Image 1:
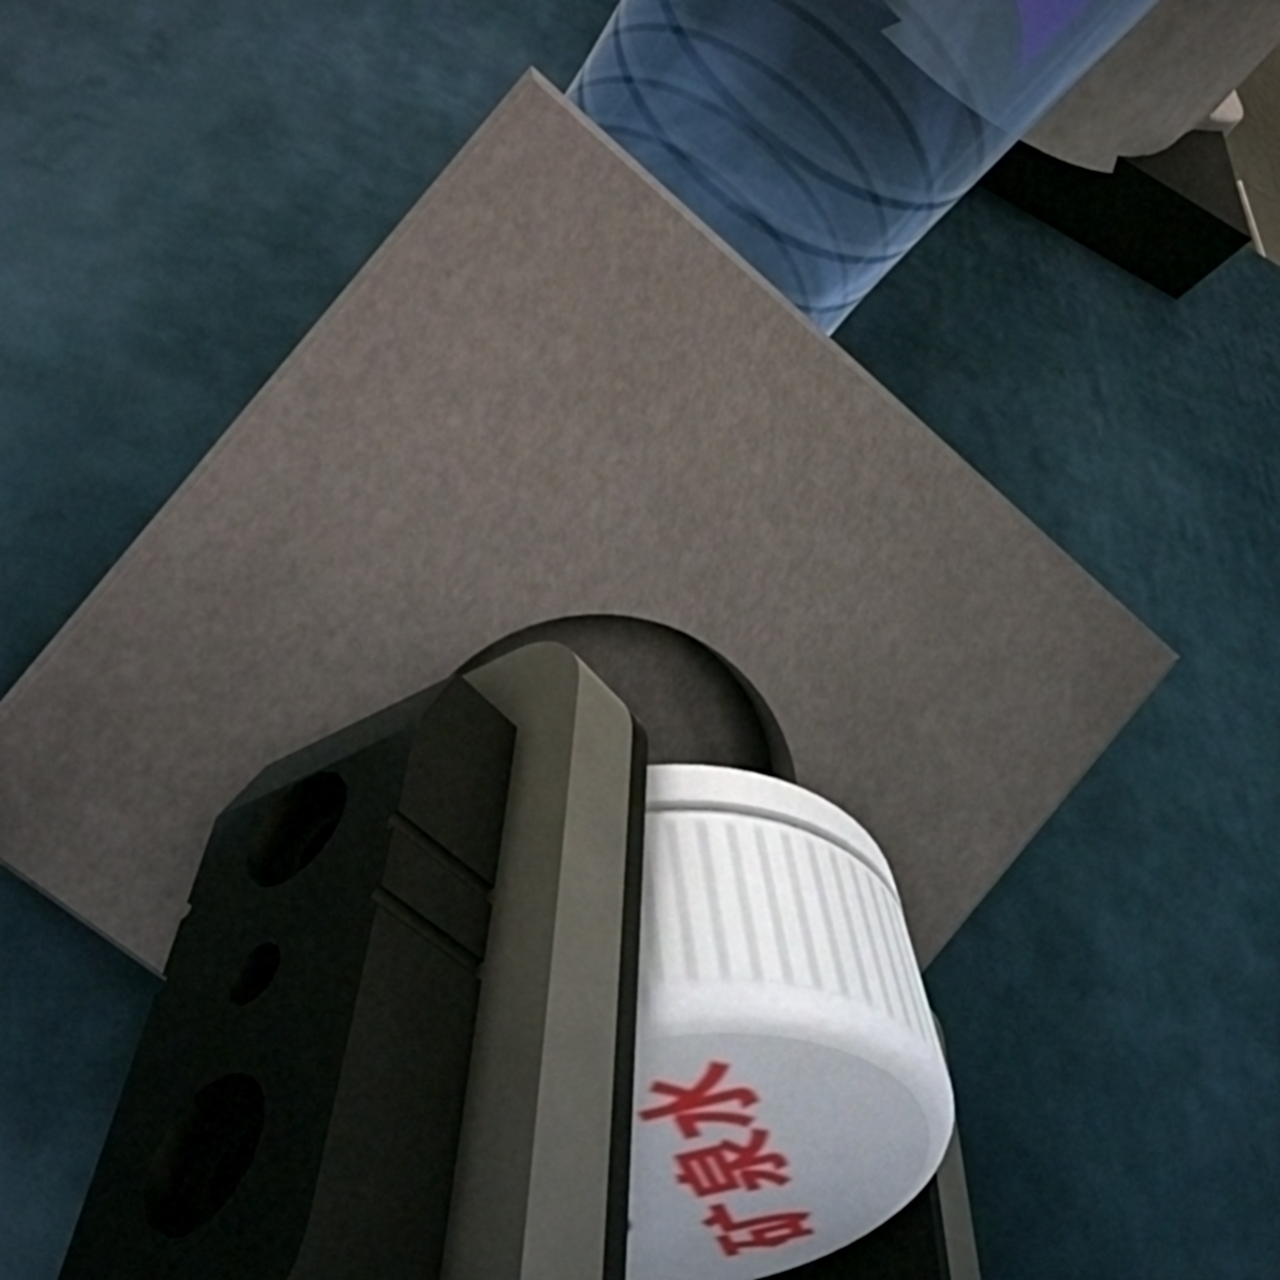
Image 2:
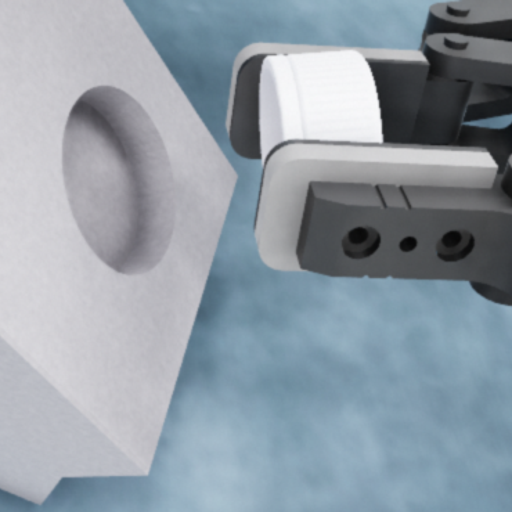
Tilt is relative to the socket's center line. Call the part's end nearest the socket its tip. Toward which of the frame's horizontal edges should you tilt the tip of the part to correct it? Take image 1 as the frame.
Toward the bottom edge
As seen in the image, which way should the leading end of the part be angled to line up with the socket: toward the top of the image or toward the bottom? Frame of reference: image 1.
bottom
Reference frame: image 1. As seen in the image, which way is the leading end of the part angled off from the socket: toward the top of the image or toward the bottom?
top
